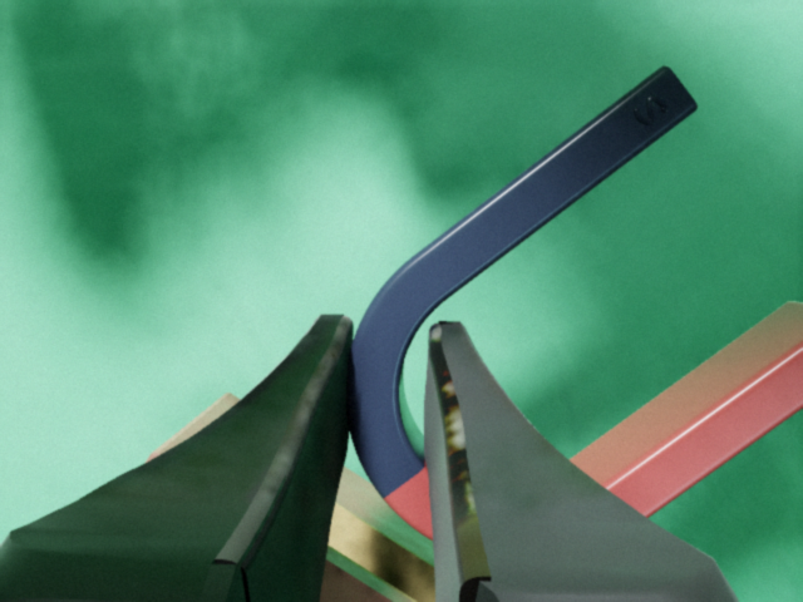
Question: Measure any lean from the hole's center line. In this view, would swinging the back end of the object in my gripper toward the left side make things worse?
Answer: No
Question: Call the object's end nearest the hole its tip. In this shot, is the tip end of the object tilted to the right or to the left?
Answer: It's tilted to the left.
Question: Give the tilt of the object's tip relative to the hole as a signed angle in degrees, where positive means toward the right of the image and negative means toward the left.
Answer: -19°
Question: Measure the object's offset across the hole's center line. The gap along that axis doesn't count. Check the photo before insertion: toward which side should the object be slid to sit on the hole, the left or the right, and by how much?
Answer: The right, 6 mm
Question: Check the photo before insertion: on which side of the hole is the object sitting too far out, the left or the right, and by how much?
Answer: The left, 6 mm
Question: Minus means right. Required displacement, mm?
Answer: -6 mm
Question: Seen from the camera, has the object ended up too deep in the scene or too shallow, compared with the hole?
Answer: Too shallow
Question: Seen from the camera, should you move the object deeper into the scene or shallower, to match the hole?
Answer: Deeper
